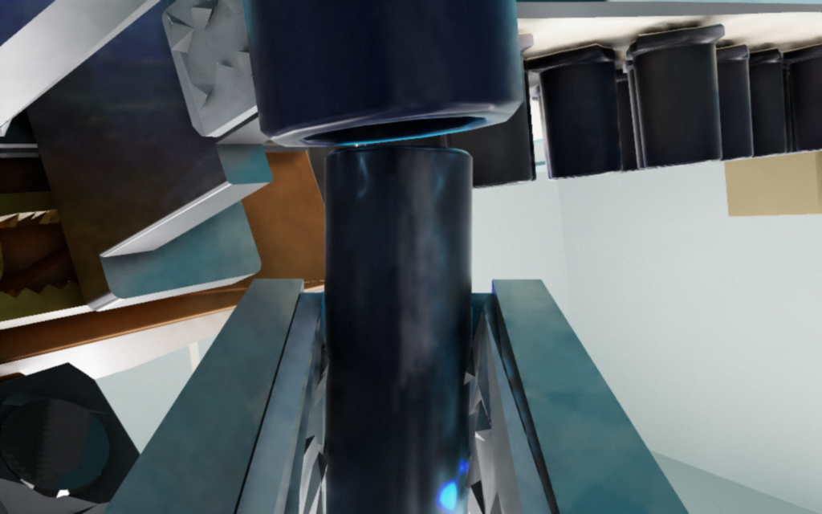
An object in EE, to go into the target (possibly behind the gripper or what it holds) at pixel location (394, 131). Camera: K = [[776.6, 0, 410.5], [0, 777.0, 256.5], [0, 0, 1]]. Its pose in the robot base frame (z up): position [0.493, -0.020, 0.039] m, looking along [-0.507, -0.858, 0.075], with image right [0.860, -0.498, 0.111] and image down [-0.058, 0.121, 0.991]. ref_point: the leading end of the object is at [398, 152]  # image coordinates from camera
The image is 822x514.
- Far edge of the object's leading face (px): [399, 159]
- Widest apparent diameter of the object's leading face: 148 px
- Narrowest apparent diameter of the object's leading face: 16 px
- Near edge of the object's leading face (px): [398, 144]
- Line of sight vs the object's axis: 84.1°
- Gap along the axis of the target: 1.1 mm
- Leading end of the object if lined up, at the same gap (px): [395, 146]
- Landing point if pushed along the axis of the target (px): [397, 139]

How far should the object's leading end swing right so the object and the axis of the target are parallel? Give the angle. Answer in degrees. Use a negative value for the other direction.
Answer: -6.7

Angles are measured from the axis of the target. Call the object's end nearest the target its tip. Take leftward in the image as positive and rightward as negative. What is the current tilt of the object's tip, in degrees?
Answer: -6.7°

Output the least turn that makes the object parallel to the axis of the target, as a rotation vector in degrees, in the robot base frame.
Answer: [6, 4, 0]

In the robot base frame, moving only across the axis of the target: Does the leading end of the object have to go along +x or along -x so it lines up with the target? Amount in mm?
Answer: 4.3 mm +x

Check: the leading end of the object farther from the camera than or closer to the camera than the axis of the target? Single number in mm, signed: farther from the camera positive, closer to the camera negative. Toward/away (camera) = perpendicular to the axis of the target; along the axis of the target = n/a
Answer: 8.6

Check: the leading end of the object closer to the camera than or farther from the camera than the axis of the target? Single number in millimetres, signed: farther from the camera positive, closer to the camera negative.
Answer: 8.6

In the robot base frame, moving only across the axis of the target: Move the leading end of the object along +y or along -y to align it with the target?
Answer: +y

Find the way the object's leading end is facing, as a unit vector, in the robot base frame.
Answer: [0.08, -0.10, -0.99]

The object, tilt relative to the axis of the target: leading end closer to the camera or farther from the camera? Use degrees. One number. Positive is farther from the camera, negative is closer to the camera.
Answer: 2.6
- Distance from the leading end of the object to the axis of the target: 8.6 mm
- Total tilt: 7.2°
